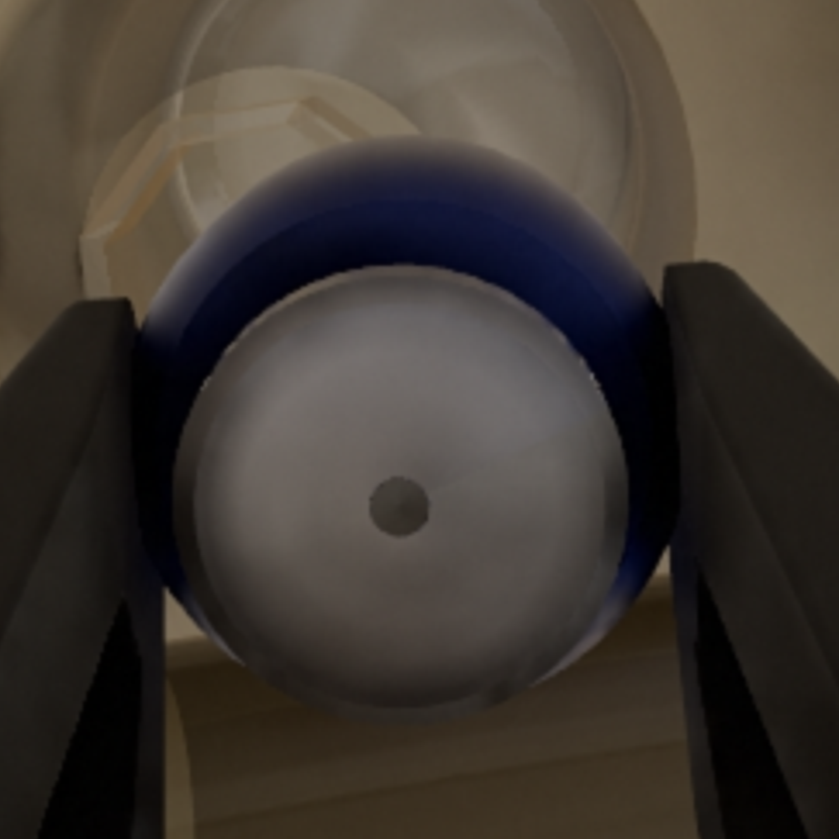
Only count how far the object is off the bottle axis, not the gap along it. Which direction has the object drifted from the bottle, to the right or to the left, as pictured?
It has drifted to the right.
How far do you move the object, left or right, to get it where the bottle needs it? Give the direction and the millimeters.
9.3 mm left
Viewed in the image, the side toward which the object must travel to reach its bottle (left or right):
Left
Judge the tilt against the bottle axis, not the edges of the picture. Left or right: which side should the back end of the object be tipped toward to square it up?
Left
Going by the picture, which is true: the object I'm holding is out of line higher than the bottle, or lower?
lower
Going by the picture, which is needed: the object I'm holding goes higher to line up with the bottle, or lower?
higher
